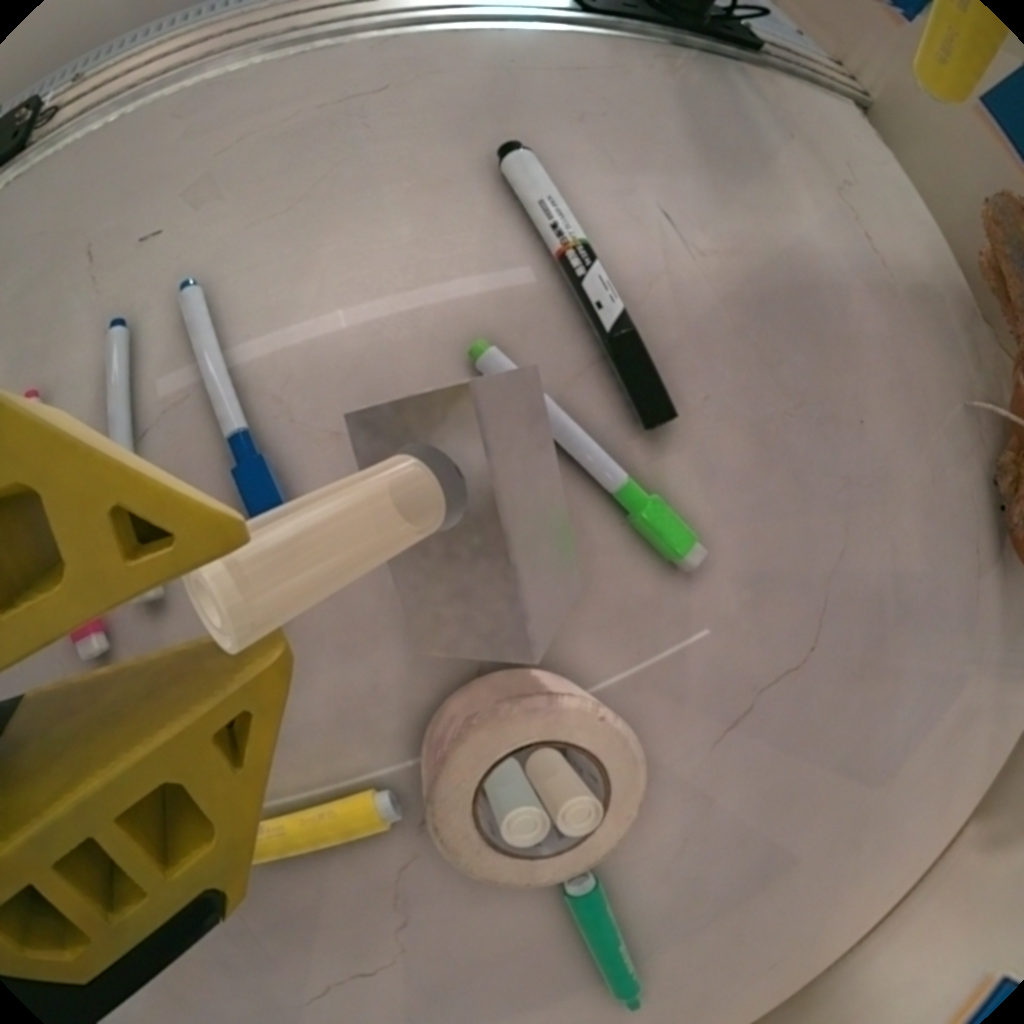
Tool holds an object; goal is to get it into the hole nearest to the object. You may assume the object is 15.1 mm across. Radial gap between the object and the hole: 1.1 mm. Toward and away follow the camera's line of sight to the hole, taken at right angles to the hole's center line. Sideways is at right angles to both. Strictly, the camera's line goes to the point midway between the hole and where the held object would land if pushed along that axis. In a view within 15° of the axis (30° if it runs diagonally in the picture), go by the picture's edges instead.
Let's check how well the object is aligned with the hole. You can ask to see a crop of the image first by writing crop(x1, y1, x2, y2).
crop(110, 370, 570, 830)
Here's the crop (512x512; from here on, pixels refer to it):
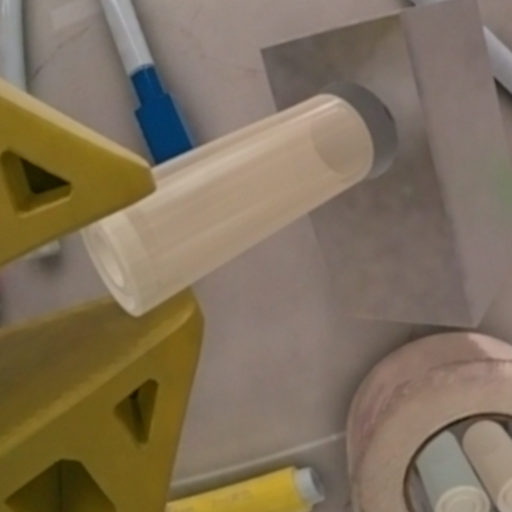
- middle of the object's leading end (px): (337, 139)
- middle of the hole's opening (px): (351, 132)
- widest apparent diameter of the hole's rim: 104 px
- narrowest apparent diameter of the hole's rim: 82 px
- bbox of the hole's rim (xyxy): [310, 81, 398, 179]
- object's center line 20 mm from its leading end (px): (238, 190)
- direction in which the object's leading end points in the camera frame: [0.53, -0.36, 0.77]
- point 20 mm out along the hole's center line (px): (273, 178)
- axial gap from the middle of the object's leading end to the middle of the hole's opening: 4.0 mm
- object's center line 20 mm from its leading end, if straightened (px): (253, 190)
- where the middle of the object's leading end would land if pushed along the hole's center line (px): (350, 131)

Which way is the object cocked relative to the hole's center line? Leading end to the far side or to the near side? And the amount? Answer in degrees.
9° to the near side

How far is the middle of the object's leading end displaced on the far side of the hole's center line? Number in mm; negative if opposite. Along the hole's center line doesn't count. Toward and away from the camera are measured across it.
0.1
